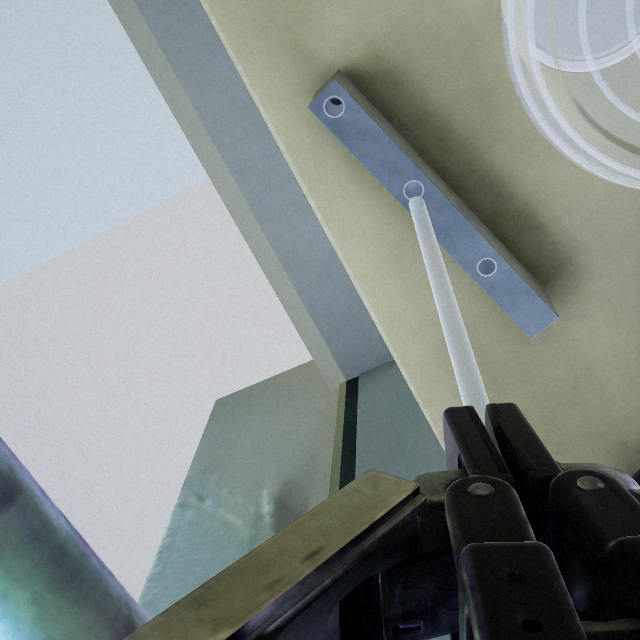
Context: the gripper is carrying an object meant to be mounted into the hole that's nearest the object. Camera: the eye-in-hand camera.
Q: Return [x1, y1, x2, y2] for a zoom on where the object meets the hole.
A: [360, 160, 460, 260]
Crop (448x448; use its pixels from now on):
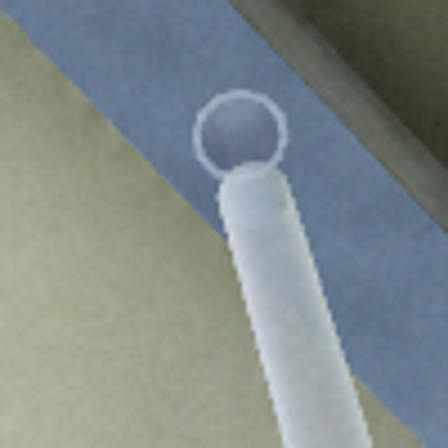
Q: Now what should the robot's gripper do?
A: Tilt the object's back end 3° left and 6° toward the camera, pivoting on its leading end. Move the object 3.5 mm toward the camera. Then push it straight in.
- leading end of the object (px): [253, 195]
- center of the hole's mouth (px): [240, 136]
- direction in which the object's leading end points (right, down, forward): [0.00, -0.52, 0.85]
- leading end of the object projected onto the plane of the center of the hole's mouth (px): [250, 175]
